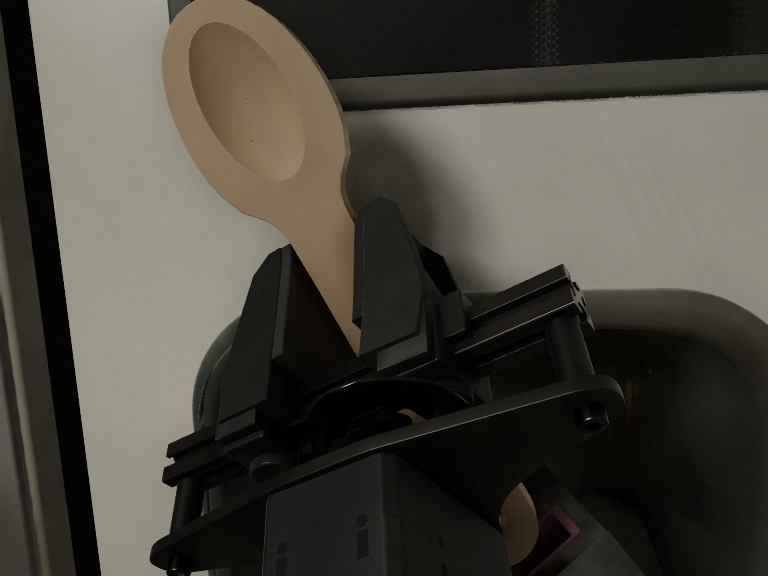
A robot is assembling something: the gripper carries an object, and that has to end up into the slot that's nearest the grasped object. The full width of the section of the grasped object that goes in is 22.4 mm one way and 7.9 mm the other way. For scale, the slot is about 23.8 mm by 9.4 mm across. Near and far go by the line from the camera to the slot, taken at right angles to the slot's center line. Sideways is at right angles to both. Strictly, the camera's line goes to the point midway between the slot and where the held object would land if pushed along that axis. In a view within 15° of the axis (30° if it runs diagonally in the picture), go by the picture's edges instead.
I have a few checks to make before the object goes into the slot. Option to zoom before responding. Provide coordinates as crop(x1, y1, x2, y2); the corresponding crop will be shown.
crop(420, 386, 610, 576)
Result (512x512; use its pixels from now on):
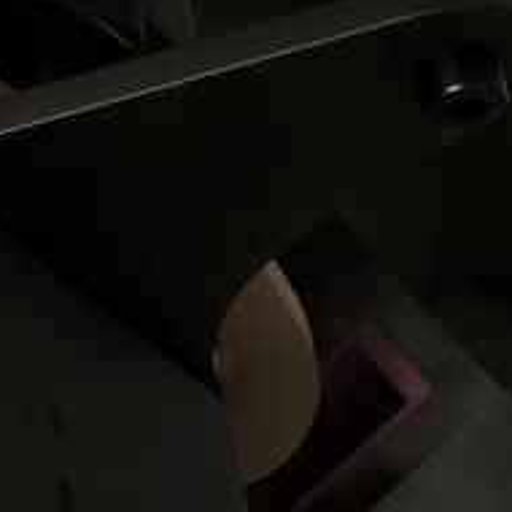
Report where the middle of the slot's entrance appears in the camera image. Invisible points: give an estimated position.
x=291, y=452
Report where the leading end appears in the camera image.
x=249, y=459
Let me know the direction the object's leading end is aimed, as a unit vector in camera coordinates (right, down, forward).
[0.49, 0.86, 0.15]
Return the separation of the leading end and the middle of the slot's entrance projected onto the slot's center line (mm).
7.1 mm
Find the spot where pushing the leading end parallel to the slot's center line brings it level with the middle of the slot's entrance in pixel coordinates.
x=284, y=495
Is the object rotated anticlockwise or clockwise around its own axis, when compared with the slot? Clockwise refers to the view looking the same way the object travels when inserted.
clockwise
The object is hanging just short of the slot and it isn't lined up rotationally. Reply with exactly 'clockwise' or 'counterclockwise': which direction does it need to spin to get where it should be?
counterclockwise
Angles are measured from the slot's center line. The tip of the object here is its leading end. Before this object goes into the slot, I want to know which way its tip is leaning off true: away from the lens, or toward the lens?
Toward the lens
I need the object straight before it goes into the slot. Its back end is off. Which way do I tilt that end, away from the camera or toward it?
Toward the camera.
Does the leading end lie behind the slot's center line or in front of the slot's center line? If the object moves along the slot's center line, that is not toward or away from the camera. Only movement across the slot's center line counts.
in front
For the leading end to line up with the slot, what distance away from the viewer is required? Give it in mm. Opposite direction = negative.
2.9
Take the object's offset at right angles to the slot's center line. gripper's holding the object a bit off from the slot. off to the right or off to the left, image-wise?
to the left
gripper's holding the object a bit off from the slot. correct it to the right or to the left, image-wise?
to the right
